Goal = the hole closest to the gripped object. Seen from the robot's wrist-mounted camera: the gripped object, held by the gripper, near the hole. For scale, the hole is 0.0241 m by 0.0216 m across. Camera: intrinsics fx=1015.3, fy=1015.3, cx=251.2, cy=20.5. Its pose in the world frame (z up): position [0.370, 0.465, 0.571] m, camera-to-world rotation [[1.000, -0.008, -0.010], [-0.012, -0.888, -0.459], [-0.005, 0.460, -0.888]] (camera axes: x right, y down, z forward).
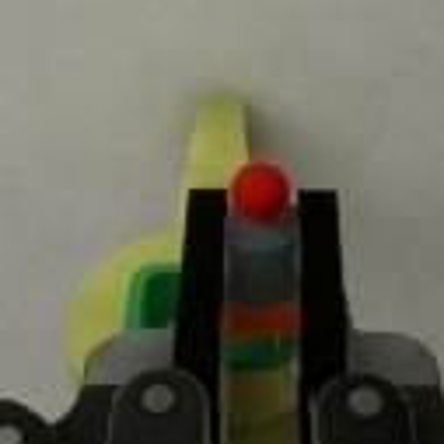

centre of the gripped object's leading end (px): (260, 306)
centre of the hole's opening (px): (209, 313)
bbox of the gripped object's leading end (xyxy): [206, 270, 319, 346]
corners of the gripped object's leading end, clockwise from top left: (206, 278), (306, 270), (319, 337), (211, 346)
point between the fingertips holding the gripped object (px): (263, 239)
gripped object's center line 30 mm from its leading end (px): (259, 171)
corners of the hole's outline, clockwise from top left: (145, 271), (277, 271), (280, 360), (133, 360)
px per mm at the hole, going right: 5.8
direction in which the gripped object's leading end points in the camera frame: [0.01, 0.86, 0.52]
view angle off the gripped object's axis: 43.2°
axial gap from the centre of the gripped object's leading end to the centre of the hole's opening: 2 mm
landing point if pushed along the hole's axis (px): (260, 316)
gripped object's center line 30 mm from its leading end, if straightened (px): (262, 163)

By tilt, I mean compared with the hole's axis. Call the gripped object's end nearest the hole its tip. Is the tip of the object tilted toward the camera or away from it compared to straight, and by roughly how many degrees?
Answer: Away from the camera, 3.7°

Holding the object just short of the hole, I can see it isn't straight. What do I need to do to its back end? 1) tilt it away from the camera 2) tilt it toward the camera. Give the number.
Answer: 1

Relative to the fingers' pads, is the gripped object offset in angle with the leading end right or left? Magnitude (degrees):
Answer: 0.0°

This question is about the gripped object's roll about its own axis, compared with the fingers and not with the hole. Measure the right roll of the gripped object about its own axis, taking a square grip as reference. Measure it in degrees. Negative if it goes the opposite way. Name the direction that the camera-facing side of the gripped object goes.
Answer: +5.8

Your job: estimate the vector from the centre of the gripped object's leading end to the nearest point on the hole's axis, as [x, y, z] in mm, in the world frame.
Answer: [-8.9, 0.1, -0.6]

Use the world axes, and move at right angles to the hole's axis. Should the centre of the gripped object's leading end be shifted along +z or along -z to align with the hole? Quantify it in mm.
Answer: -z, 1 mm

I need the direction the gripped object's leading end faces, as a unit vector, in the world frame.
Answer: [0.00, -1.00, -0.06]
